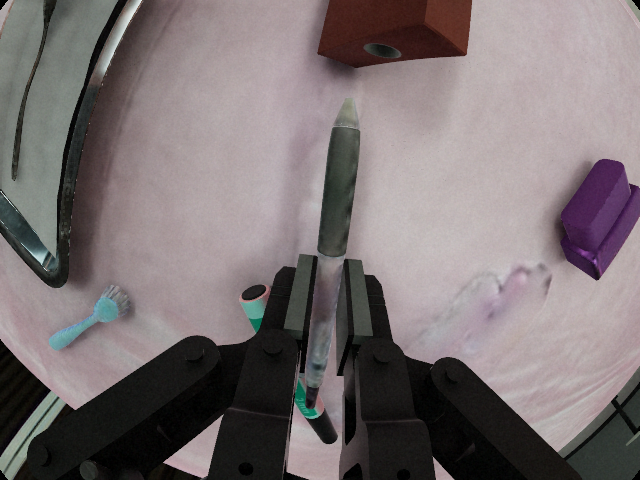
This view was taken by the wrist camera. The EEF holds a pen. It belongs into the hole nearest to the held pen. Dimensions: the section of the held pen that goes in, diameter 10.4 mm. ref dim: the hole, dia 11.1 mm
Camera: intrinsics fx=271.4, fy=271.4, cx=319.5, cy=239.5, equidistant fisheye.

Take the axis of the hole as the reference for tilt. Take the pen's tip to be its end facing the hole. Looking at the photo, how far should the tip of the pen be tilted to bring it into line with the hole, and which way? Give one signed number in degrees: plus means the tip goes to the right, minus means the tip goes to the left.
5°
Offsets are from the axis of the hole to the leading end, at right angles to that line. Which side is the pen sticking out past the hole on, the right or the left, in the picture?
left
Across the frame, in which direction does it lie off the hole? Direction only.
left
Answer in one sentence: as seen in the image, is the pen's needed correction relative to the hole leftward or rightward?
Its needed correction is rightward.
